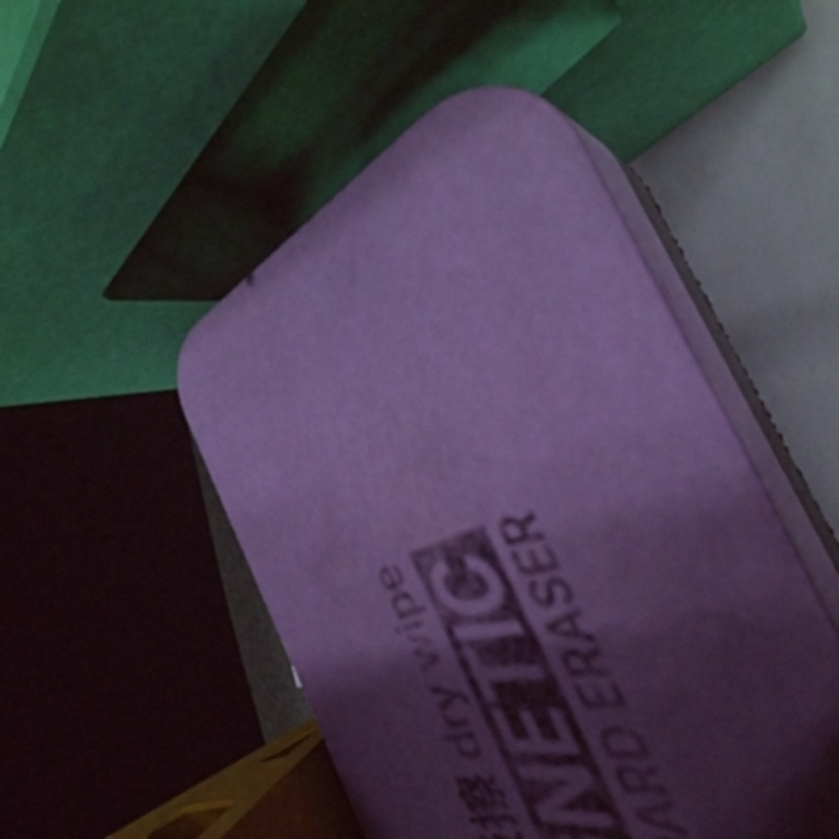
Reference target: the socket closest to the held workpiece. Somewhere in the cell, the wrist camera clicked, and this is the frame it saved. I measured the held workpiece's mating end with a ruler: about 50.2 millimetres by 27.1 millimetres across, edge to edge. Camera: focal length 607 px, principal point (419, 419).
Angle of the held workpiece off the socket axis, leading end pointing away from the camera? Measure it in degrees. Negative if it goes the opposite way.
-3
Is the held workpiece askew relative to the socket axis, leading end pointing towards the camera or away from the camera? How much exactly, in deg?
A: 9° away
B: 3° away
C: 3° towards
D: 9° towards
C
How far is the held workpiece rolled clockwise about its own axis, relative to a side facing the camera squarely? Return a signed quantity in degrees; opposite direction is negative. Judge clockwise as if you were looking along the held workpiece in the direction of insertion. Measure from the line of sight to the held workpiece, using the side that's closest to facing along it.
-28
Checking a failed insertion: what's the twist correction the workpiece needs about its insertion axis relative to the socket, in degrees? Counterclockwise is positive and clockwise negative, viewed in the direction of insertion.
6°
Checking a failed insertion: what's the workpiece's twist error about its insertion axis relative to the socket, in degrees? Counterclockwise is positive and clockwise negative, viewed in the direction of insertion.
-6°
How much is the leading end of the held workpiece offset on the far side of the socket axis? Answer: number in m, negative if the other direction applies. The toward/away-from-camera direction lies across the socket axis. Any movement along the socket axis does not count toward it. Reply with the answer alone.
0.0045
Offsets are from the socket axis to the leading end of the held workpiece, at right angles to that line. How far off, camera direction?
4.5 mm too far from the camera.
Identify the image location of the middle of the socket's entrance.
(344, 167)
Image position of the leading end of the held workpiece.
(375, 233)
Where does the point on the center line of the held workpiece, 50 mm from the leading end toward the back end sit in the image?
(580, 658)
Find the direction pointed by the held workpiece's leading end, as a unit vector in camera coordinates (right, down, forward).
[-0.43, -0.90, 0.10]
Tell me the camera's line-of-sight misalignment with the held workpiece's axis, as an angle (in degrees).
67°
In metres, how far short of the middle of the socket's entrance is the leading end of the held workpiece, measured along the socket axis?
0.0059 m
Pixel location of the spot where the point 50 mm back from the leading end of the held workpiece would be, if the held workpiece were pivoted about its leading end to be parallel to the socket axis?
(574, 672)
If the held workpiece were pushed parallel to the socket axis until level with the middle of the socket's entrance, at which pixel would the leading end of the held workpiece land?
(355, 188)
